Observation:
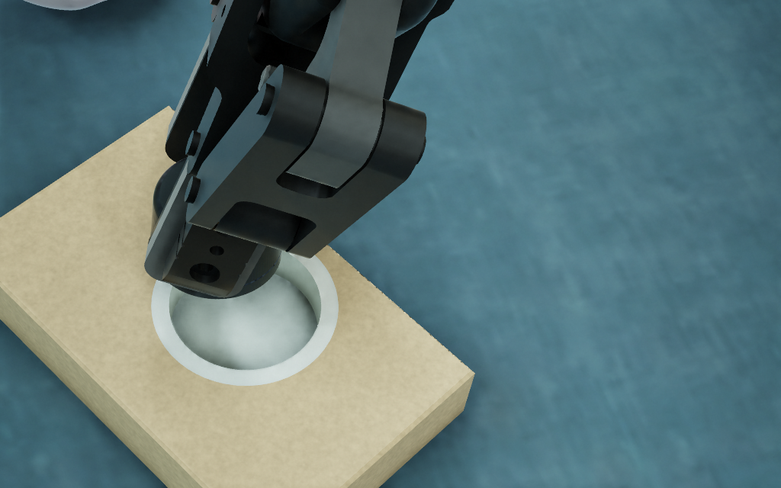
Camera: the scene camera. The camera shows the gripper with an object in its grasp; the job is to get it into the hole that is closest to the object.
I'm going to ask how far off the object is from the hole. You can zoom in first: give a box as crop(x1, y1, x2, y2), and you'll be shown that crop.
crop(60, 90, 430, 460)
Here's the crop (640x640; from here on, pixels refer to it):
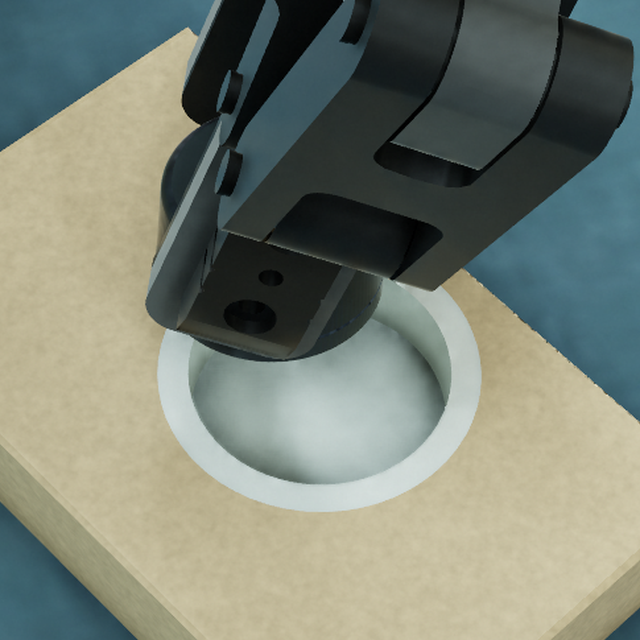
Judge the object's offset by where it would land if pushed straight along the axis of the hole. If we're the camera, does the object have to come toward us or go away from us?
toward us
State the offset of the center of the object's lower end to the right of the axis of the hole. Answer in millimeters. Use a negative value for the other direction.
-7.1
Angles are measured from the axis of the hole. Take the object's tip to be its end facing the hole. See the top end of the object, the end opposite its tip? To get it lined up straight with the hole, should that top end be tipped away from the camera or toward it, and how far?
Toward the camera, 6 degrees.
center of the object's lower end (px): (270, 276)
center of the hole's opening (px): (320, 370)
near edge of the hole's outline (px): (318, 484)
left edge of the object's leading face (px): (156, 272)
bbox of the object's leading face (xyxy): [156, 192, 383, 364]
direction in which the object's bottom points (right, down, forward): [-0.11, 0.65, 0.75]
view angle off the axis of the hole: 32°
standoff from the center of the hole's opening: 2.9 mm
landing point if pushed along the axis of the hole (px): (270, 288)
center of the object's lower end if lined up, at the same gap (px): (321, 358)
